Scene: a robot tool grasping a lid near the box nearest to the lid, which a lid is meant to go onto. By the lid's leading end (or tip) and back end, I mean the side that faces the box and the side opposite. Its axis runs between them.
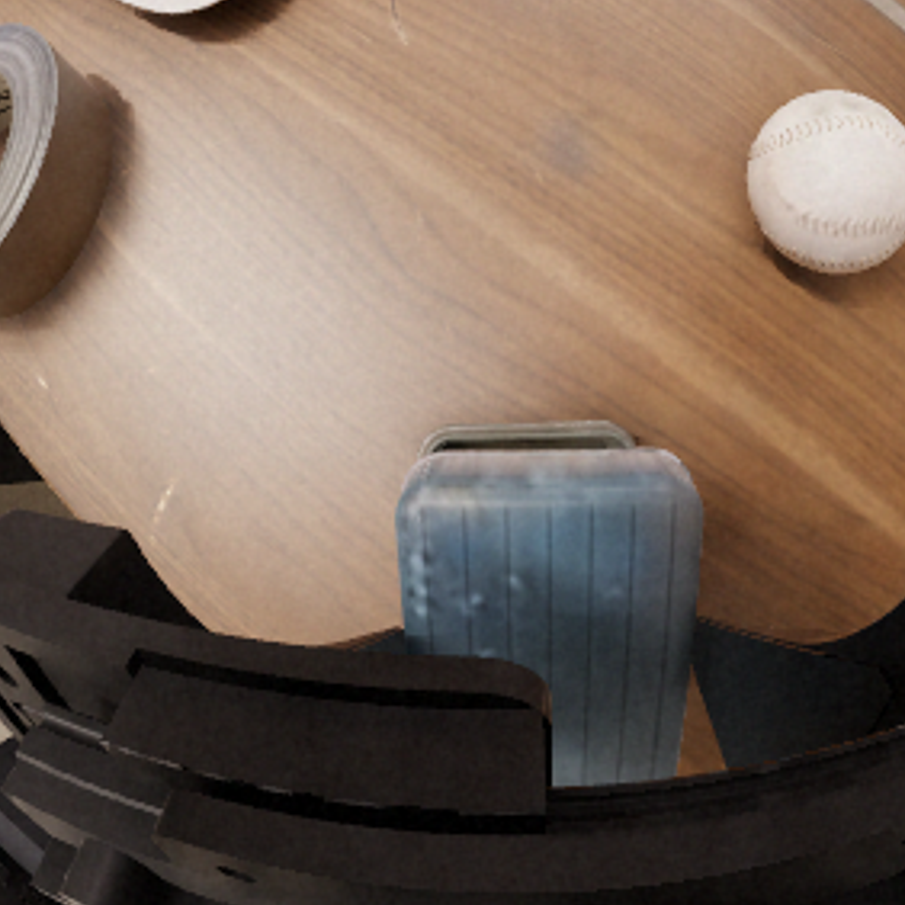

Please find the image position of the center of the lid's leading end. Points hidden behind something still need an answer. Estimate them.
[548, 644]

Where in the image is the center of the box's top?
[533, 593]

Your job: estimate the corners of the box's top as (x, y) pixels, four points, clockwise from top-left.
[422, 433], [634, 428], [634, 722], [435, 734]

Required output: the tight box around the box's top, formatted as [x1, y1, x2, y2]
[422, 428, 634, 734]

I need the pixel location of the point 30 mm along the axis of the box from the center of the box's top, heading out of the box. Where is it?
[542, 621]

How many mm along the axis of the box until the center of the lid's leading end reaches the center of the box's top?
Unclear from this far: roughly 31 to 54 mm. A closer look would help.

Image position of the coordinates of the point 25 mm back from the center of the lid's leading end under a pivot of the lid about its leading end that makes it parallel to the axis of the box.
[559, 680]

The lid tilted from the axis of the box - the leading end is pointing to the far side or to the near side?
Near side

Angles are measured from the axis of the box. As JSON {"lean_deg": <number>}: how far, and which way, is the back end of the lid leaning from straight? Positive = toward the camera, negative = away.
{"lean_deg": -9}

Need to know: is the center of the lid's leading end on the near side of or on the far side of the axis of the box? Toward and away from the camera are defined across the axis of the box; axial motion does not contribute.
Far side

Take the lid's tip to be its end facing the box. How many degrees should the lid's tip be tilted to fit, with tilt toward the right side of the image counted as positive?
-8°

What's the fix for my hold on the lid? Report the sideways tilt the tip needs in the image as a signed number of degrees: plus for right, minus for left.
-8°

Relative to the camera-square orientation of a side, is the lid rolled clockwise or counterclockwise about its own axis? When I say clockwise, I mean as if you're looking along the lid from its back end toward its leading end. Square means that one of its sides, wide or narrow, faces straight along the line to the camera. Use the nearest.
Clockwise
